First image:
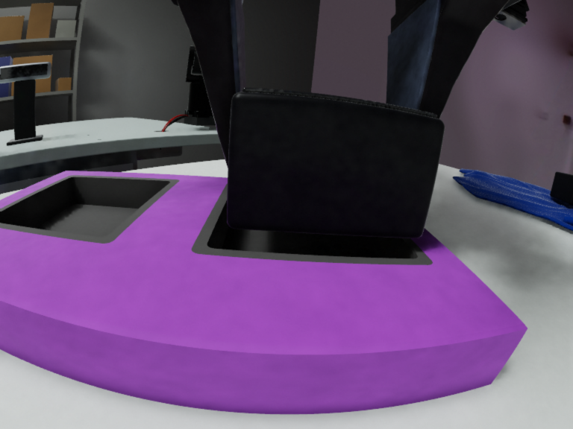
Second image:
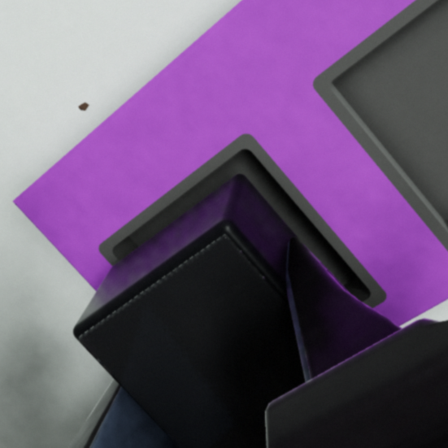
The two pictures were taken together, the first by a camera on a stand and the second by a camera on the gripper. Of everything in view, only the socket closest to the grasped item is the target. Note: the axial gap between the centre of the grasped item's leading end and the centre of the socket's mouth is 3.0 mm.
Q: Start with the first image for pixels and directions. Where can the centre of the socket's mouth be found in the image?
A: [307, 213]
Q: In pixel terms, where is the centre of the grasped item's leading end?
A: [316, 202]
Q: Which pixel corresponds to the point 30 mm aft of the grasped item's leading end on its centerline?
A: [327, 103]
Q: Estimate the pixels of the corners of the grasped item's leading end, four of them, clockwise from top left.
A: [245, 178], [365, 187], [423, 241], [225, 231]
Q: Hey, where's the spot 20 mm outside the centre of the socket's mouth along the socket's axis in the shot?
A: [315, 147]
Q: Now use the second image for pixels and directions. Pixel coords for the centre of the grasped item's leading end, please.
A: [232, 288]
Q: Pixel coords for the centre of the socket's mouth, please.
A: [237, 271]
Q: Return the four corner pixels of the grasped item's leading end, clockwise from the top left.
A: [109, 267], [241, 168], [363, 311], [224, 392]
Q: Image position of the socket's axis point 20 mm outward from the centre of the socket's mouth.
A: [227, 315]
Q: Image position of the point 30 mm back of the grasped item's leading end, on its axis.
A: [216, 363]
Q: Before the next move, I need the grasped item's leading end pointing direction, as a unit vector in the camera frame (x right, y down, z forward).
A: [0.17, -0.29, 0.94]
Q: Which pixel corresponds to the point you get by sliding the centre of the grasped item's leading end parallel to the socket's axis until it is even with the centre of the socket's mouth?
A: [233, 282]
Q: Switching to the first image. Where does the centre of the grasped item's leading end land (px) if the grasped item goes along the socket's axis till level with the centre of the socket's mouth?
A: [315, 211]
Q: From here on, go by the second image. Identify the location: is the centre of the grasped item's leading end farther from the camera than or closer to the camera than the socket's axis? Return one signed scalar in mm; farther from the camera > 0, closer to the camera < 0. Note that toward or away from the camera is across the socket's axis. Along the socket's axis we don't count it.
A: 3
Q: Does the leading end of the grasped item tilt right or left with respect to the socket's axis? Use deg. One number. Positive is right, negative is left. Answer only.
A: -0.3
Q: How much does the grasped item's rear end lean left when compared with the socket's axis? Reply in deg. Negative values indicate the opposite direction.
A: -0.3
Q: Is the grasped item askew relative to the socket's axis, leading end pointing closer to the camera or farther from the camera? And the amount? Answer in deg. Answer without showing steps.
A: farther, 0.4 deg
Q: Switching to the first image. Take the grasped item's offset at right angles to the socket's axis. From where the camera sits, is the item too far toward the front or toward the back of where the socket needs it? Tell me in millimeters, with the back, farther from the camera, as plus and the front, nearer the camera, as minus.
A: +3 mm
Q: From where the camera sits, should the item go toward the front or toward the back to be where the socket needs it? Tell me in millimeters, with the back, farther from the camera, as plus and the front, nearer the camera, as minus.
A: -3 mm
